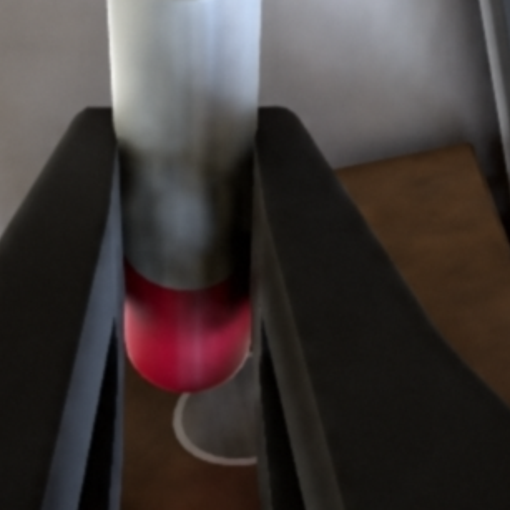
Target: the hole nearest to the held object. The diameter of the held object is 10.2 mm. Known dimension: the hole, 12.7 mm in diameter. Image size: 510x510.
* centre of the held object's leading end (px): [188, 347]
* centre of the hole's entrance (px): [255, 403]
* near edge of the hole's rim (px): [270, 454]
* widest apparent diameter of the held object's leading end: 121 px
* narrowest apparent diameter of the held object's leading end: 107 px
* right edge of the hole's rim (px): [327, 381]
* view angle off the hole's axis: 53 deg
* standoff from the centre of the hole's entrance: 6.5 mm
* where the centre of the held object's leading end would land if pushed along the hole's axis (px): [206, 413]
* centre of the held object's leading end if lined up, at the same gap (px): [237, 337]
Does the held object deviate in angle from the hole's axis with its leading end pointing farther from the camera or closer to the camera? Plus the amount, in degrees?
farther, 23 deg
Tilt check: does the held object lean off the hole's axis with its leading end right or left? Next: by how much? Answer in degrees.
left, 9 deg
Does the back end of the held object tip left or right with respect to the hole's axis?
right
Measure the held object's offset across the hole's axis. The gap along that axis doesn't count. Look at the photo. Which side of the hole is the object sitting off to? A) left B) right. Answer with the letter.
A
